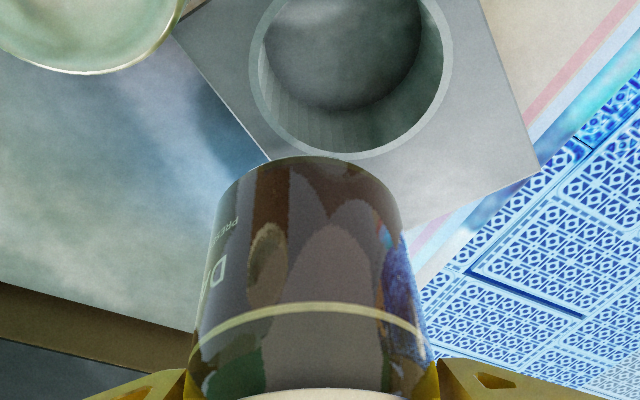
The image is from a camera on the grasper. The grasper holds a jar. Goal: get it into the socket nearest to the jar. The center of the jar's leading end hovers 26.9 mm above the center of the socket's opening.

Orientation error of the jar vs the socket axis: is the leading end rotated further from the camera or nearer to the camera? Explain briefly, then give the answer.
If it were straight, the jar would be seen about 40° from end-on
It's seen about 45° from end-on
Its rear end leans 45 - 40 = 5° further from the camera, so its leading end points nearer to the camera
=> Nearer
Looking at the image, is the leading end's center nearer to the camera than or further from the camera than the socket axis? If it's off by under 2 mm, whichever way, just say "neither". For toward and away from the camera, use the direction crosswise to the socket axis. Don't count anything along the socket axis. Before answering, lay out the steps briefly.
Leading end at (307, 219), socket at (350, 74)
Gap along the axis ≈ 26.9 mm
Pushed straight in, it lands at (305, 164)
Its miss has a component of 84.4 px further from the camera
Scale that way ≈ 3.05 px/mm
Offset = 84.4 / 3.05 = 27.7 mm
=> Further
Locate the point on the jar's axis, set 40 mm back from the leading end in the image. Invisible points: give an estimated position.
(311, 358)
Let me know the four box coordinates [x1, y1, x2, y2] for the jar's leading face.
[220, 151, 392, 272]
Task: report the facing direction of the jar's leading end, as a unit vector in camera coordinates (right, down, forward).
[-0.04, -0.68, 0.73]
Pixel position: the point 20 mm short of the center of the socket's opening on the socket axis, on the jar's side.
(358, 106)
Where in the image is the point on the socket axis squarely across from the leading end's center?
(361, 120)
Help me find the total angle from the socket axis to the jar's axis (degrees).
6°
